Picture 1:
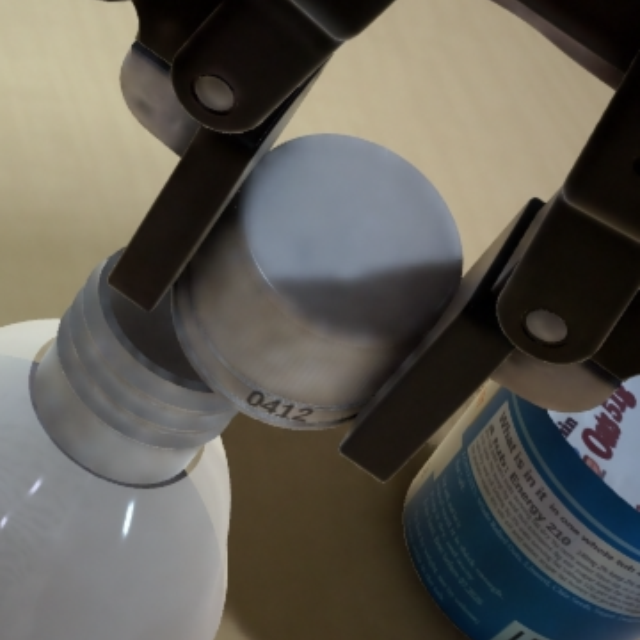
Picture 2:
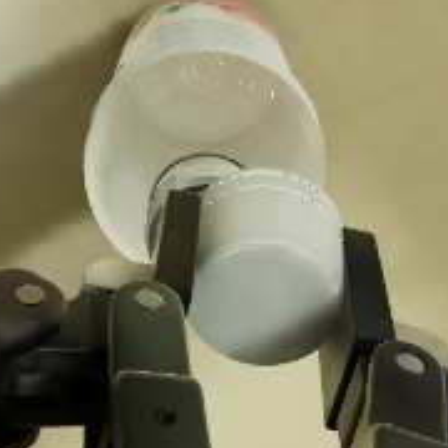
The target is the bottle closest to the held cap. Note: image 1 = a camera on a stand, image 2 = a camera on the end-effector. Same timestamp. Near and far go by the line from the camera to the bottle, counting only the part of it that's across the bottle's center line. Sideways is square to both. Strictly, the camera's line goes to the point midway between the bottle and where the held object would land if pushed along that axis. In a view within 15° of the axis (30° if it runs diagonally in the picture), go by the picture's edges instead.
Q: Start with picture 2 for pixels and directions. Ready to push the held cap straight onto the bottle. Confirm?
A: No. Swing the held cap's rear end 6° right and 15° towards the camera, pivoting on its leading end. Shift the held cap 12 mm left and 2 mm away from the camera. Then guide it straight on.
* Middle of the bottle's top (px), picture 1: (184, 315)
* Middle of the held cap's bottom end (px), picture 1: (287, 318)
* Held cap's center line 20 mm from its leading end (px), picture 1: (343, 246)
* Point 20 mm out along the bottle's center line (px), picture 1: (255, 218)
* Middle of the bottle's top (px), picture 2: (206, 240)
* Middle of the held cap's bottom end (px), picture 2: (264, 233)
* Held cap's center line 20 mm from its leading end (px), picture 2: (263, 296)
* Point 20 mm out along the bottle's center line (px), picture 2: (206, 278)
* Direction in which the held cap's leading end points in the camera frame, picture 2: [0.08, -0.40, 0.91]
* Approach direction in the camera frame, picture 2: [0.00, -0.14, 0.99]
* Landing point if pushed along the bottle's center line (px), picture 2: (263, 225)
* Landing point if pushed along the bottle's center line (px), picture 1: (270, 339)
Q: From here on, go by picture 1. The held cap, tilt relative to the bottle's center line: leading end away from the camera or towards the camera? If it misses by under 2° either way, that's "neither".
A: Away
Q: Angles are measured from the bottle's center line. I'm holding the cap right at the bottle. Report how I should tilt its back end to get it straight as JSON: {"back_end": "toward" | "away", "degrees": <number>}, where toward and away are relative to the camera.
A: {"back_end": "away", "degrees": 16}
